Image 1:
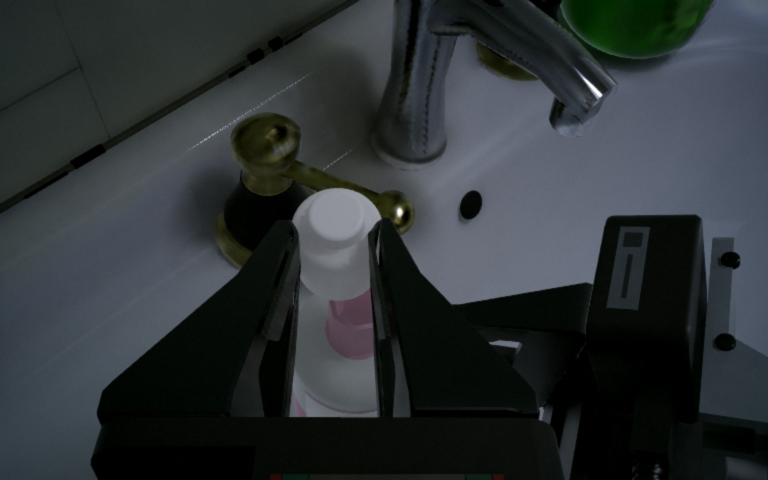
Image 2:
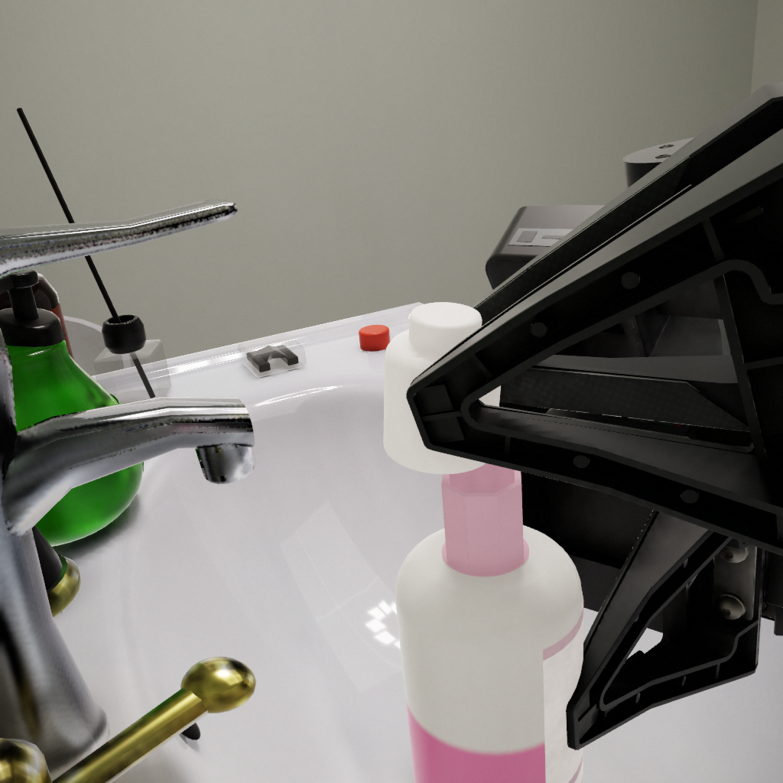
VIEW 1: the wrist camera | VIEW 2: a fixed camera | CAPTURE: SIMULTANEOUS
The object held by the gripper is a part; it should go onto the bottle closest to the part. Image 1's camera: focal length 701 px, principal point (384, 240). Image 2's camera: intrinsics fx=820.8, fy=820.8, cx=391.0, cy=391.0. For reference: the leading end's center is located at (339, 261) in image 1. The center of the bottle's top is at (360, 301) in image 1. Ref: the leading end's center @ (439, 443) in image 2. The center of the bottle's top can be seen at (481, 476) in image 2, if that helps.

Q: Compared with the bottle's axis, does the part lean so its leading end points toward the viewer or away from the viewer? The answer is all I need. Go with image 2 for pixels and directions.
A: away
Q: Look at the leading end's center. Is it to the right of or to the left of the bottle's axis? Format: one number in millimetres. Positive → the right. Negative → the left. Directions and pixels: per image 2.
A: -8.7
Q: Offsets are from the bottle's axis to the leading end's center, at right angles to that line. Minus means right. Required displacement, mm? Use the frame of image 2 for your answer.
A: -8.7 mm
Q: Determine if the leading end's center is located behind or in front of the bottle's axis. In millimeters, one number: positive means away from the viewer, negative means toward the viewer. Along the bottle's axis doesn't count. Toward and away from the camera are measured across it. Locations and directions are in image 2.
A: -4.2
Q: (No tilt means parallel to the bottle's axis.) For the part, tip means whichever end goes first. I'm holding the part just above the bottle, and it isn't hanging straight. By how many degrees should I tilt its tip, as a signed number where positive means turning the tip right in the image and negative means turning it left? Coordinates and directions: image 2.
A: 6°
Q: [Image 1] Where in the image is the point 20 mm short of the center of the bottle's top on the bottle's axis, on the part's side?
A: (363, 268)
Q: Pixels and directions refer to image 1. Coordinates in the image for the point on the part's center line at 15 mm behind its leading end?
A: (337, 238)
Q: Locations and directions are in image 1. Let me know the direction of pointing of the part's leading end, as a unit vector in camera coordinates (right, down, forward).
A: [-0.04, 0.41, 0.91]
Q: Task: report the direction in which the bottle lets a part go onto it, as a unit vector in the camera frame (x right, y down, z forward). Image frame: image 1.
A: [-0.07, 0.52, 0.85]
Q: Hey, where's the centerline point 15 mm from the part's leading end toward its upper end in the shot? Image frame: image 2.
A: (442, 380)
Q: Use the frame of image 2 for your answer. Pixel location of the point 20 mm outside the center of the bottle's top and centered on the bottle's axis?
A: (477, 393)
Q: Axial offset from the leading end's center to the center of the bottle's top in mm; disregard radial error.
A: 10.7 mm
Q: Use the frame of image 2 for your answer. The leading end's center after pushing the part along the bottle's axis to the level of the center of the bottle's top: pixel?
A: (442, 488)
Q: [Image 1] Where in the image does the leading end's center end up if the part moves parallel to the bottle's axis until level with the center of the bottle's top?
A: (338, 279)
